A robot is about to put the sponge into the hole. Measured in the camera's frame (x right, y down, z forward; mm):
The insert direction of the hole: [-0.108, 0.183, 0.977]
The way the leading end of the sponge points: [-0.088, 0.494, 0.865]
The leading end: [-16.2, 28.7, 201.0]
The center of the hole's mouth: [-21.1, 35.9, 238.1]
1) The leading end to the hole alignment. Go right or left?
left

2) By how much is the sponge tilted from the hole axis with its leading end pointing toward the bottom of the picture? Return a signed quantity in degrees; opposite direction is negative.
19.0

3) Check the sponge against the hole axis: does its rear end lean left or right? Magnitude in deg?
0.9° left
